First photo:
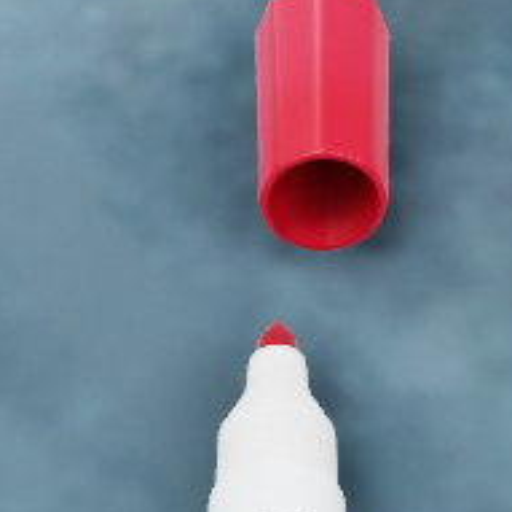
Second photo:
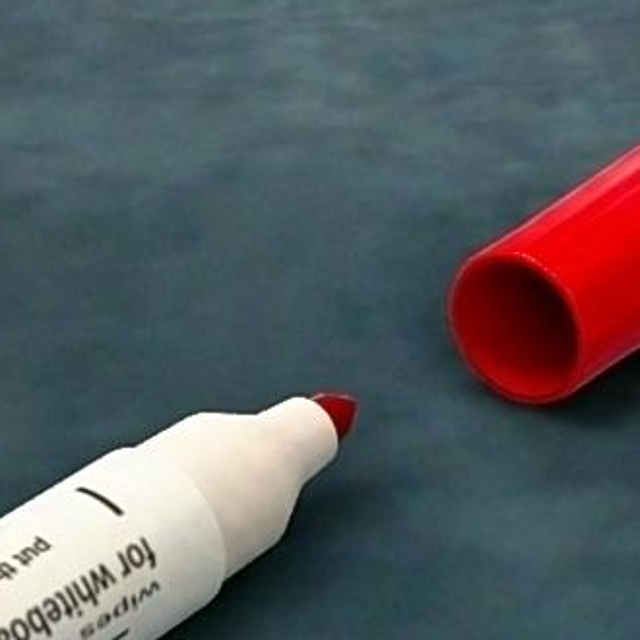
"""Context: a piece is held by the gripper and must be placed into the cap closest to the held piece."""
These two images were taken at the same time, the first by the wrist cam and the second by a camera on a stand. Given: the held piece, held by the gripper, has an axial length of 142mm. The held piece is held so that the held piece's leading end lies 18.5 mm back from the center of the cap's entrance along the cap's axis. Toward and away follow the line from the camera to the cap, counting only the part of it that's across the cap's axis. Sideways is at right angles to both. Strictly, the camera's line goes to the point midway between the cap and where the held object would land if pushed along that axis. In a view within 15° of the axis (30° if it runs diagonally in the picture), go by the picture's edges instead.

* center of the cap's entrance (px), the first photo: [323, 203]
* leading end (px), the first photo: [277, 326]
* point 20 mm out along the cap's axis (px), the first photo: [324, 326]
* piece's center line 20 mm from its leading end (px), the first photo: [277, 460]
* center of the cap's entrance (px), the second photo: [516, 328]
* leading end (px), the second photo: [349, 405]
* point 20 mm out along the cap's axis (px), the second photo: [388, 413]
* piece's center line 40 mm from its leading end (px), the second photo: [40, 604]
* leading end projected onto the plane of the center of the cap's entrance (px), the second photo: [468, 328]
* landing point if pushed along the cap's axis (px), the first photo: [278, 213]
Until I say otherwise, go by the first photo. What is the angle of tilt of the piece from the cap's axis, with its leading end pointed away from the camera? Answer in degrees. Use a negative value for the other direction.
0
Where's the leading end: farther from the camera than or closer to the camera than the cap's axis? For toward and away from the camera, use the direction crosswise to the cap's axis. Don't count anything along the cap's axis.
farther
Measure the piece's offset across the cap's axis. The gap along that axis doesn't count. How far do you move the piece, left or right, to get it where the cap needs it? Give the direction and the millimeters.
5.3 mm right
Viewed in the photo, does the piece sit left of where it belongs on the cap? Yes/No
Yes
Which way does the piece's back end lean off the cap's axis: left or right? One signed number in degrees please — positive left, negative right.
0
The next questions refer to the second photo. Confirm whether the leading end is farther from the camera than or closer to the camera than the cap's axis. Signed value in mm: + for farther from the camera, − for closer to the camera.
+5.0
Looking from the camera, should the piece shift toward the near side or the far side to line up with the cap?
Near side
